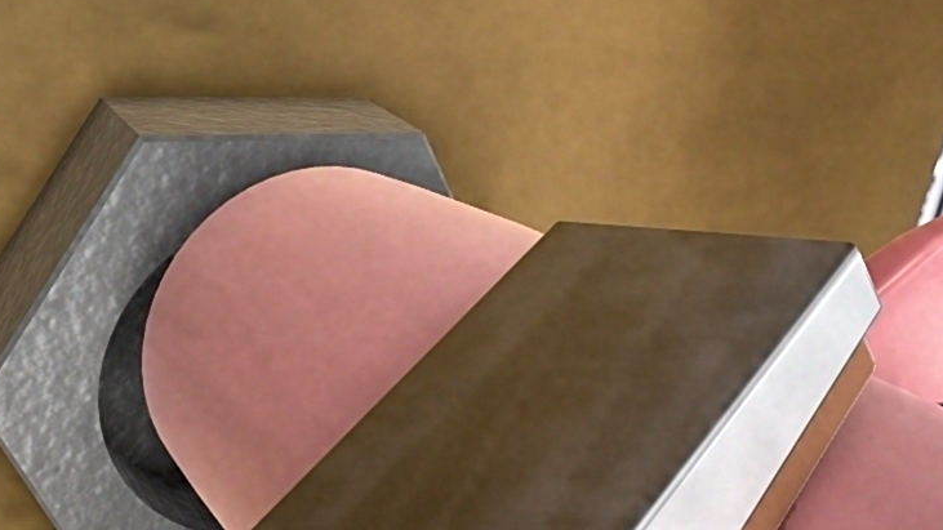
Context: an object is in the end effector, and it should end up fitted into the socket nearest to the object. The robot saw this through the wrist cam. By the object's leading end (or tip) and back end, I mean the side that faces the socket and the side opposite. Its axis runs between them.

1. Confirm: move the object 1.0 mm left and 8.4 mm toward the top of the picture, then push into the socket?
Not yet. That move goes the wrong way. Swing the object's back end 4° left and 3° toward the bottom of the picture, pivoting on its leading end. Move the object 1.0 mm left and 8.4 mm toward the bottom of the picture. Then guide it straight in.
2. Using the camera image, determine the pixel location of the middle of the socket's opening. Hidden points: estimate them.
[273, 376]
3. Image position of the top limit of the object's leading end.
[302, 165]
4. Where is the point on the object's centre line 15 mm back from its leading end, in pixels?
[377, 384]
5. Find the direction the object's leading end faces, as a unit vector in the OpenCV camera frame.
[-0.51, -0.19, 0.84]
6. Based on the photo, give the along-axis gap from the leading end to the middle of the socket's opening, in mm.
10.4 mm
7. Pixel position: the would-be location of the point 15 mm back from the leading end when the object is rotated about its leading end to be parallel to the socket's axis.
[368, 394]
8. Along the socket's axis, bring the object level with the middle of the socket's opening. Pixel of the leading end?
[279, 303]
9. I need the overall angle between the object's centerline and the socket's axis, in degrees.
5°
